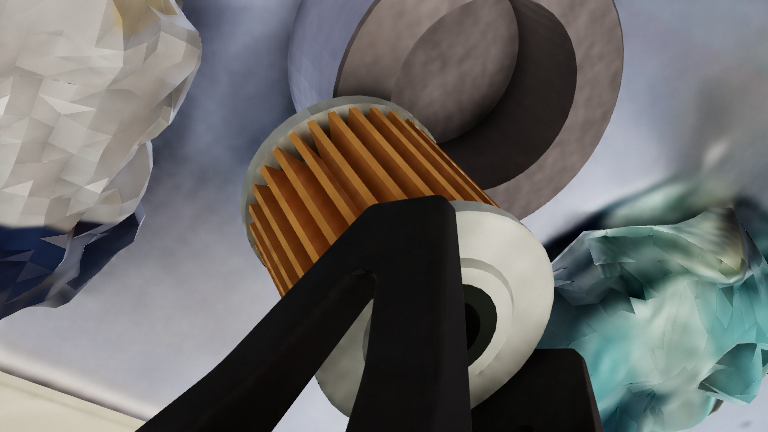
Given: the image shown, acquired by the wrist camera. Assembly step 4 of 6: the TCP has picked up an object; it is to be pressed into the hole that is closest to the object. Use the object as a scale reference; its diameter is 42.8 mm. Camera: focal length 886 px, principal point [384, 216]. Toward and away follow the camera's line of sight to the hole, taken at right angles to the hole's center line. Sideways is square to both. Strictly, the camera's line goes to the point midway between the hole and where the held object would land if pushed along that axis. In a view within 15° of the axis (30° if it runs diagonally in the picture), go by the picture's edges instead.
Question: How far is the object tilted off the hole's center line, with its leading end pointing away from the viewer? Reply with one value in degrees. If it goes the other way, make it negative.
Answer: -0.5

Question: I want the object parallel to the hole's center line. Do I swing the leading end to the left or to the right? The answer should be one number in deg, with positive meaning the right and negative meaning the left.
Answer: -0.7

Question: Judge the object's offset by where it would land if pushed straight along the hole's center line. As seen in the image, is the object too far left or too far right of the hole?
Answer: Too far left

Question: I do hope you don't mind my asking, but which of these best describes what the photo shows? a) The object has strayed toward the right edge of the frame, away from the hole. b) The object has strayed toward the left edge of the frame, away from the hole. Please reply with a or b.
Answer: b
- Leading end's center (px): [342, 193]
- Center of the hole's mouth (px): [486, 99]
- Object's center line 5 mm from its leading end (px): [351, 204]
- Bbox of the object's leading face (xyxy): [240, 96, 438, 281]
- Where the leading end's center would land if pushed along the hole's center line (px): [339, 188]
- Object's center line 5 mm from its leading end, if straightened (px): [351, 204]
